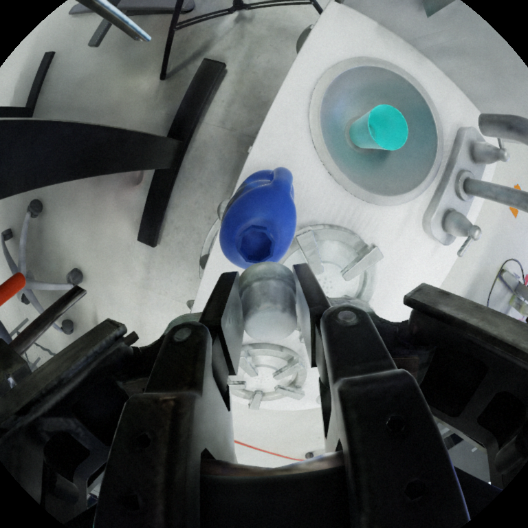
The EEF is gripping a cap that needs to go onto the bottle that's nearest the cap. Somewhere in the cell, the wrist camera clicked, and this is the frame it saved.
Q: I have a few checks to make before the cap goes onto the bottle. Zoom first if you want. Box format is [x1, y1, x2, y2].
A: [200, 200, 350, 350]
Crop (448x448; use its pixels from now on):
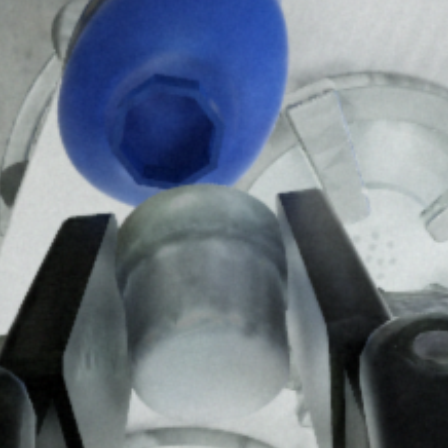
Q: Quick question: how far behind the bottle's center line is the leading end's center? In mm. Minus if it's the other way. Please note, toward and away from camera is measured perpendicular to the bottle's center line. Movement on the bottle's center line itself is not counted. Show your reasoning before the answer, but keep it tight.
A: Leading end at [200, 252], bottle at [167, 139]
Gap along the axis ≈ 22.9 mm
Pushed straight on, it lands at [197, 187]
Its miss has a component of 48.0 px away from the viewer
Scale that way ≈ 5.46 px/mm
Offset = 48.0 / 5.46 = 8.8 mm
Answer: 8.8
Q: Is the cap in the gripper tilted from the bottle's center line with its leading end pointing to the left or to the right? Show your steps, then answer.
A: Leading end at [200, 252]
20 mm back along its center line: [208, 357]
If it were straight, that would be at [203, 335]
The difference has a component of 6.8 px to the right
At about 8.44 px/mm, that's 6.8 / 8.44 = 0.8 mm
Its back end leans asin(0.8 / 20) = 2° that way, so its leading end points to the left
Answer: Left
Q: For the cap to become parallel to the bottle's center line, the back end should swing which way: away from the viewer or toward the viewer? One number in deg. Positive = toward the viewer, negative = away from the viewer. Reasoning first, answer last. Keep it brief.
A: If it were straight, the cap would be seen about 29° from end-on
It's seen about 40° from end-on
Its back end leans 40 - 29 = 11° away from the viewer, so its leading end points toward the viewer
Answer: 11
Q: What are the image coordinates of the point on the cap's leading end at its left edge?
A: [113, 253]
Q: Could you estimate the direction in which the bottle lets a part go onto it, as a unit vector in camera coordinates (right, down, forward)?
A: [-0.01, -0.41, 0.91]
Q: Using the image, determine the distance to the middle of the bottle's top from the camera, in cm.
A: 11.4 cm
